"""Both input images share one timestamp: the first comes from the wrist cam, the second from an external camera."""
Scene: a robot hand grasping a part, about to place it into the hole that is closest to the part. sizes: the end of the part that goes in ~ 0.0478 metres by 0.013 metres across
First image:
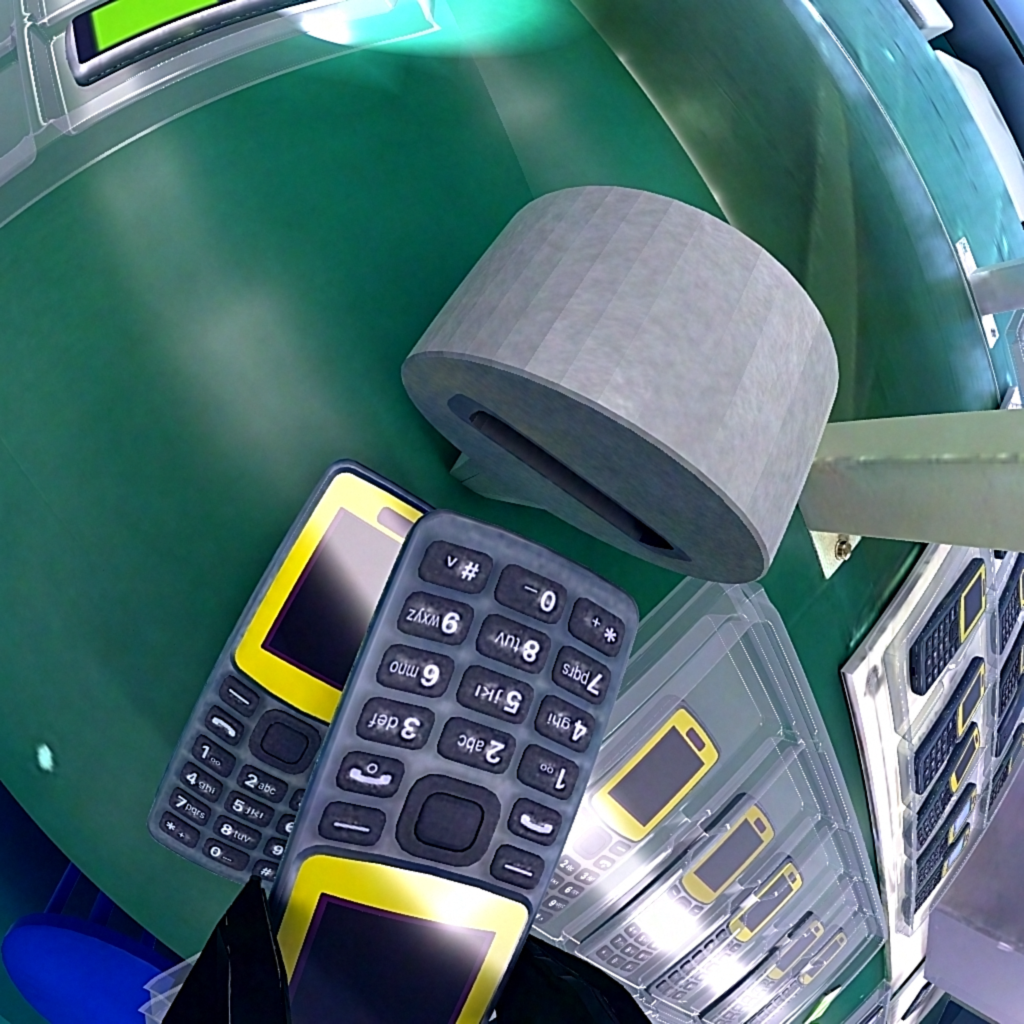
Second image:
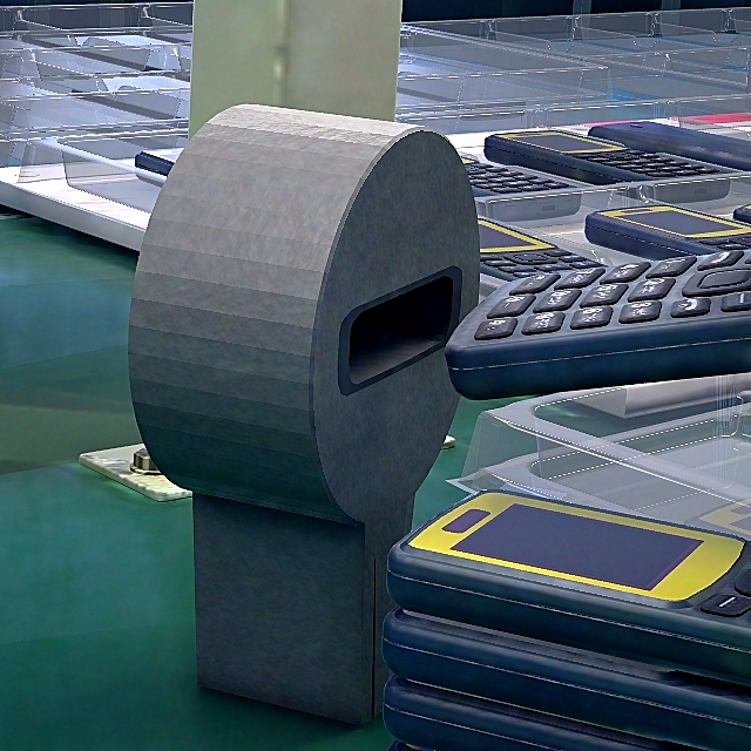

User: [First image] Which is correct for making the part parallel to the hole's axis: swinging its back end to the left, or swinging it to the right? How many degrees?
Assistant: left, 10 degrees
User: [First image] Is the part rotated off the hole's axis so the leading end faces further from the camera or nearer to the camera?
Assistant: further
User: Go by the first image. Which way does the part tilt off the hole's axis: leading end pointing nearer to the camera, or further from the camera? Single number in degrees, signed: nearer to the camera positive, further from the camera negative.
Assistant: -11
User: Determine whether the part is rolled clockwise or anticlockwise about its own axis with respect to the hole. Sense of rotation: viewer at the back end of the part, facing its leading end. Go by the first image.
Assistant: anticlockwise
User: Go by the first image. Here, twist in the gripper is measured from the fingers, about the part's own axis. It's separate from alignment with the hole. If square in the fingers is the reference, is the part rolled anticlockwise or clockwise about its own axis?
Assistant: anticlockwise
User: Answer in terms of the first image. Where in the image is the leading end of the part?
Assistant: (538, 548)
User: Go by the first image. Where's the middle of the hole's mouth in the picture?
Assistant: (574, 485)
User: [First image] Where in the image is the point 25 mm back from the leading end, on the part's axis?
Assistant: (494, 671)
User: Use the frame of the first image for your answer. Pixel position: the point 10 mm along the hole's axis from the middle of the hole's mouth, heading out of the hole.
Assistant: (549, 529)
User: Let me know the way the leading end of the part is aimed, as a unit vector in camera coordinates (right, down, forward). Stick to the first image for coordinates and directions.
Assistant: [0.33, -0.88, 0.34]
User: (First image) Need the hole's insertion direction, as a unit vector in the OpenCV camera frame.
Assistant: [0.51, -0.85, 0.14]
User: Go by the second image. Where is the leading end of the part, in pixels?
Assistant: (468, 339)
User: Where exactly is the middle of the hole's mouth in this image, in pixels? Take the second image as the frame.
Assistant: (402, 328)
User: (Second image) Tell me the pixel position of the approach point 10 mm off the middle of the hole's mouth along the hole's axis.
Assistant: (448, 335)
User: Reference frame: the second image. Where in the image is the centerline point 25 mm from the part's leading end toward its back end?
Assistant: (589, 325)
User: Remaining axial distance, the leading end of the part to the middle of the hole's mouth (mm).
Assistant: 14.3 mm
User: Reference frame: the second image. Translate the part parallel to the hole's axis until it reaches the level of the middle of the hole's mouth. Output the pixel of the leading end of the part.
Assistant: (402, 328)
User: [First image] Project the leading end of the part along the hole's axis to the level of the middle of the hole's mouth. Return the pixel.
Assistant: (574, 485)
